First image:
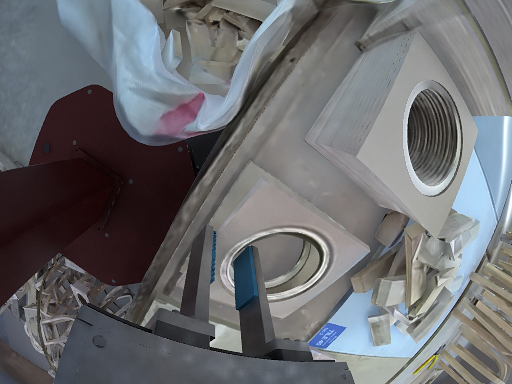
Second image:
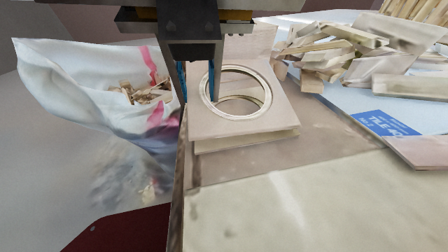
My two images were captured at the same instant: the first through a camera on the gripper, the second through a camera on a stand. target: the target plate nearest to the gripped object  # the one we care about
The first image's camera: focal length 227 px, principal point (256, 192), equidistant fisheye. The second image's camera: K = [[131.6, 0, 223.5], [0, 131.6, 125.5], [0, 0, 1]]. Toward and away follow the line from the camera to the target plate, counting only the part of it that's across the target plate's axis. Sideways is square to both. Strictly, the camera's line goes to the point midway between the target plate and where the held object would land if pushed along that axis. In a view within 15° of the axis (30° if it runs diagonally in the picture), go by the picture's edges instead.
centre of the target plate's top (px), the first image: (267, 251)
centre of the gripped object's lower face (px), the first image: (275, 268)
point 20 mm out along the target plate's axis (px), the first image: (272, 261)
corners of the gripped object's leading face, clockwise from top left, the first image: (262, 175), (369, 246), (281, 315), (176, 281)
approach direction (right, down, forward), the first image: [-0.19, -0.20, 0.96]
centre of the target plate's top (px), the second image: (236, 111)
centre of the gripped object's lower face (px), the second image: (236, 92)
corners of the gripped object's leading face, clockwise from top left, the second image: (185, 63), (265, 61), (299, 128), (189, 141)
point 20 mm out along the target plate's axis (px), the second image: (236, 99)
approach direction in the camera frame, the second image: [0.07, 0.72, 0.69]
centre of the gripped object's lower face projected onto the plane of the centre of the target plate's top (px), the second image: (236, 111)
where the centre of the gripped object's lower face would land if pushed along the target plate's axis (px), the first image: (266, 252)
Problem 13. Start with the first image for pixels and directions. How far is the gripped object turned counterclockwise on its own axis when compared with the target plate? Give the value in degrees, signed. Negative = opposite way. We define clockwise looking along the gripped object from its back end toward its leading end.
0
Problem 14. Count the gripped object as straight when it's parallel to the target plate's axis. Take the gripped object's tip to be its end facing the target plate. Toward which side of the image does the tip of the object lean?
Right
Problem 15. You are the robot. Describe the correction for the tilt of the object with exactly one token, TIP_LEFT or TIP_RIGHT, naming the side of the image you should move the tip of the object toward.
TIP_LEFT
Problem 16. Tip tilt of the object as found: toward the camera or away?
As found, the tip is tilted 14° toward the camera.
